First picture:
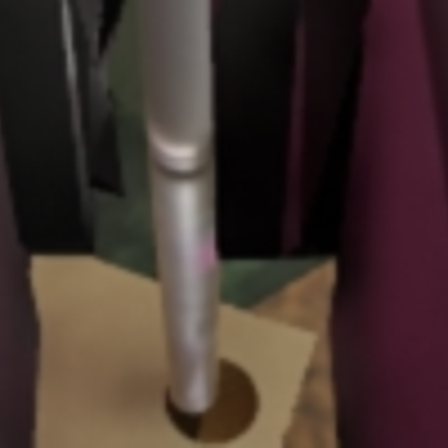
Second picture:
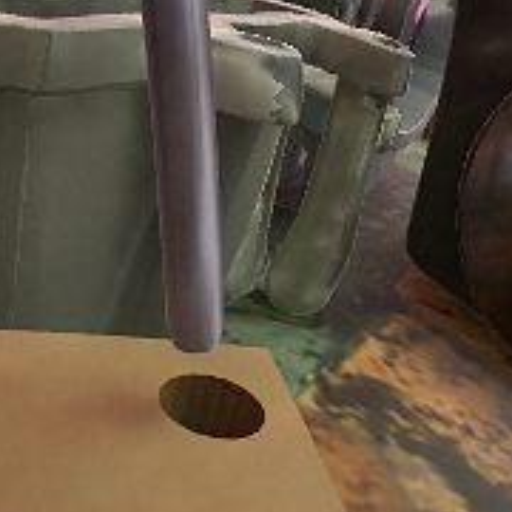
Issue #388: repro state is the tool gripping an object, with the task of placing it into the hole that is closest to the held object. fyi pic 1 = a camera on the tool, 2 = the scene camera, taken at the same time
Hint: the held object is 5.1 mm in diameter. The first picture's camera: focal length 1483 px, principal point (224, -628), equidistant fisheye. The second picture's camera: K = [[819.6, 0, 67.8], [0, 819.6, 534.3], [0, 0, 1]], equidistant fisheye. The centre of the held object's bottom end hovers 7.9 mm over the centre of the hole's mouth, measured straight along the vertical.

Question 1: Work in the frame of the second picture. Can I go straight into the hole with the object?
No. Swing the object's tail end 13.5° right, pivoting on its leading end. Shift the object 0.0030 m right and 0.0023 m away from the camera. Then guide it straight in.
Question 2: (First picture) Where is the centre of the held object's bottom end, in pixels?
(193, 394)
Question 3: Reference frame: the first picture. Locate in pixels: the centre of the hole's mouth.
(212, 401)
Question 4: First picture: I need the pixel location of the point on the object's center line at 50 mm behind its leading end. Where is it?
(189, 271)
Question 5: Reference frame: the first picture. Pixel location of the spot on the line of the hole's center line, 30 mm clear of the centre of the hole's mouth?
(276, 375)
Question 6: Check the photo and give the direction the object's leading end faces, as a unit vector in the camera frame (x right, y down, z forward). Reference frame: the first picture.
[-0.01, 0.79, 0.62]
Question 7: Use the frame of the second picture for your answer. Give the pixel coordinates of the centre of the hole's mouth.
(212, 405)
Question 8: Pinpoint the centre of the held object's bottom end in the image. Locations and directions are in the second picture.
(196, 341)
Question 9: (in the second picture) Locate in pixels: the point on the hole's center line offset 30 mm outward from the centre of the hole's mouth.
(285, 116)
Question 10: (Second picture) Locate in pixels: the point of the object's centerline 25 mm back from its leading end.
(180, 73)
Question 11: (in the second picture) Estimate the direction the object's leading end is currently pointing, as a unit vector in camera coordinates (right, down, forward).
[0.12, 0.73, 0.67]
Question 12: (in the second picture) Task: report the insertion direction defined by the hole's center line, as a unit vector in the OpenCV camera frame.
[-0.11, 0.71, 0.70]
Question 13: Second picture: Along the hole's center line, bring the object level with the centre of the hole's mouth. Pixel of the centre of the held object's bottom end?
(179, 410)
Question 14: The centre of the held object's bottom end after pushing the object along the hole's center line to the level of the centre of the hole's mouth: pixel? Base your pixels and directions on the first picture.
(179, 400)
